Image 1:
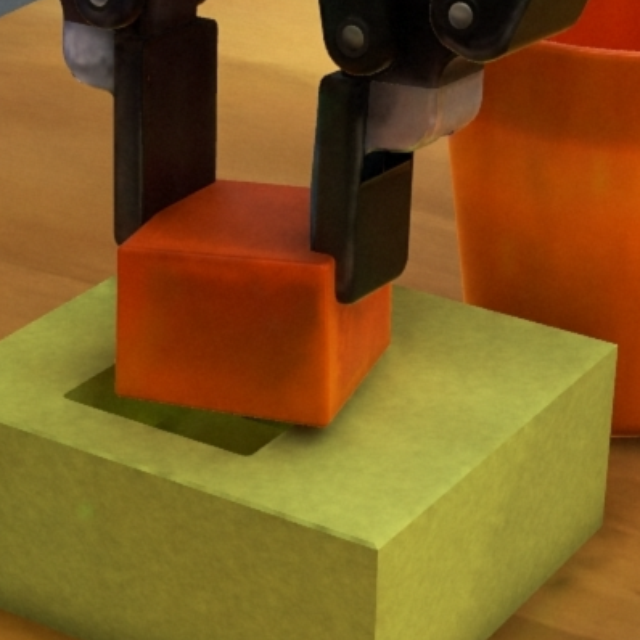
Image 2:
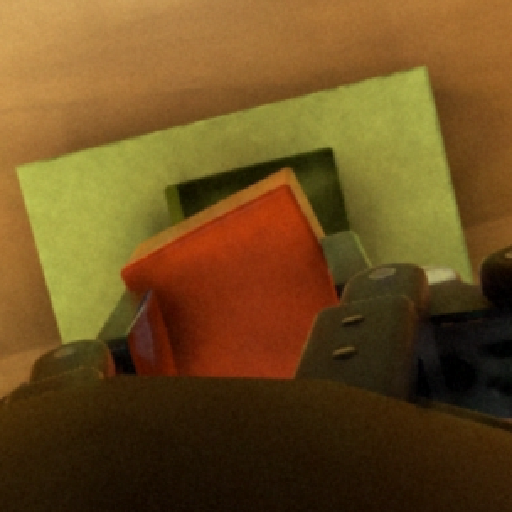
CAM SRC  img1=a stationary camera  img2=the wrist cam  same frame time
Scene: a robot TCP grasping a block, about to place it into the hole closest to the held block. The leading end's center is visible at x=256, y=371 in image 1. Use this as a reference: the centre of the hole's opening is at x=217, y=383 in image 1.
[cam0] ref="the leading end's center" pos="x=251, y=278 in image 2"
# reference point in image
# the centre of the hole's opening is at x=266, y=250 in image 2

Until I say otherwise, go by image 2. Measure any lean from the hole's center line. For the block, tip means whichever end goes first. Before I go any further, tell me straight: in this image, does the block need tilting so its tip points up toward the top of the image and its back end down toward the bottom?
No

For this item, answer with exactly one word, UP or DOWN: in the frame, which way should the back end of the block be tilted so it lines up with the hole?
UP

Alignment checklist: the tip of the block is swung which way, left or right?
left

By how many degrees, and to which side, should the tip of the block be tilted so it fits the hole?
2° to the right

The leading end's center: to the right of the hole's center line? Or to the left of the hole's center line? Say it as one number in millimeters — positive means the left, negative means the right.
3.2

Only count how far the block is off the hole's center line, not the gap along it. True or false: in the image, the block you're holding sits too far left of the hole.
True

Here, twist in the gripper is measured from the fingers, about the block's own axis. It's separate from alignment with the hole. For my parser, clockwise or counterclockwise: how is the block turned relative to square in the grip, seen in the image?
counterclockwise

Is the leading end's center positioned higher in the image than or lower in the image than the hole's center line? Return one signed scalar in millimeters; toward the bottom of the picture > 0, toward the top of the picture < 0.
6.1

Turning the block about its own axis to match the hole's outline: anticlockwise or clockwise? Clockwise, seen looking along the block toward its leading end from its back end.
clockwise

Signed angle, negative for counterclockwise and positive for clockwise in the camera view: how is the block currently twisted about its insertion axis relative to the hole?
-14°
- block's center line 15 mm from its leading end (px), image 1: x=256, y=290
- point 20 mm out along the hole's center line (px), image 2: x=261, y=266
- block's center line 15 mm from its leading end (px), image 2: x=249, y=295
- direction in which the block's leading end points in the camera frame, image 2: [0.05, -0.15, 0.99]
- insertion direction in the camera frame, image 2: [0.08, -0.12, 0.99]
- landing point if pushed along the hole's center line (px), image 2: x=252, y=277
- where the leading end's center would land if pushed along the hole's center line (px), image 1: x=256, y=378

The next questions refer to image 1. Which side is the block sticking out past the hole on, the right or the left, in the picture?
right

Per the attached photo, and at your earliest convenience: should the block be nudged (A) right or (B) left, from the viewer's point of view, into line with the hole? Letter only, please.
B
